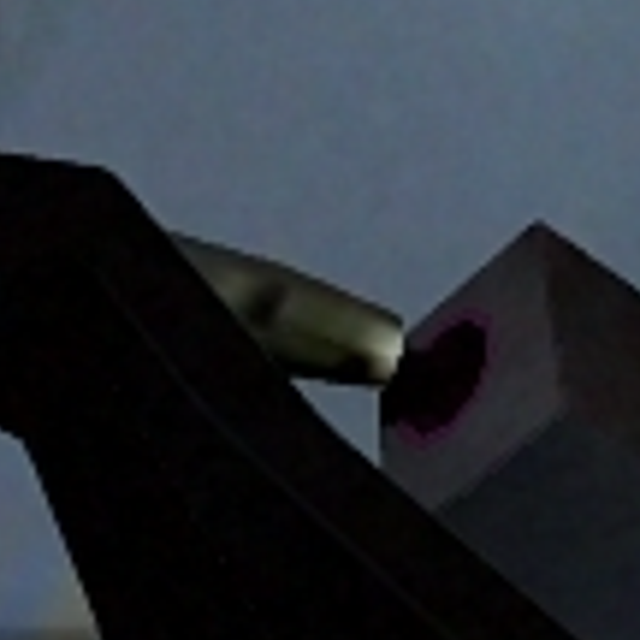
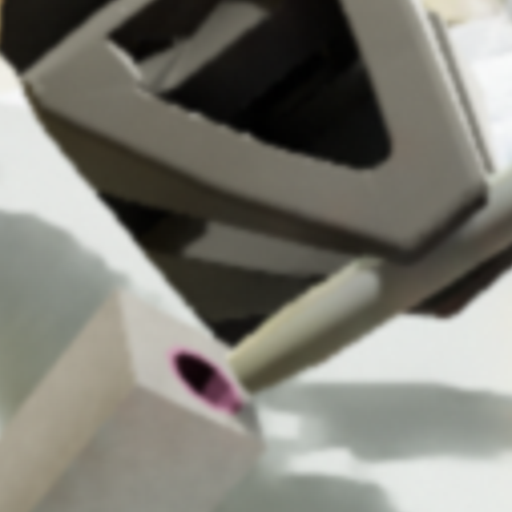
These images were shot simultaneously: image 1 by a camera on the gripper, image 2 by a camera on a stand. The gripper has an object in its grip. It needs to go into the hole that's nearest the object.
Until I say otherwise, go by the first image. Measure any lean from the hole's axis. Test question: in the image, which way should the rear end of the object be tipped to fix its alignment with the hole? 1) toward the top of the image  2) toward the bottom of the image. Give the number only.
1
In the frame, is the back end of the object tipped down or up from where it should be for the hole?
down
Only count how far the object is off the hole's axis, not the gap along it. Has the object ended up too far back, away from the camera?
Yes
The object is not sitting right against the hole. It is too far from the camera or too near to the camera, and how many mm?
Too far from the camera, by 3.0 mm.
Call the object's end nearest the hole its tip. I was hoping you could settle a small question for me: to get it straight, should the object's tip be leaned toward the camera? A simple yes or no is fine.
No
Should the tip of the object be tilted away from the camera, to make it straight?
Yes
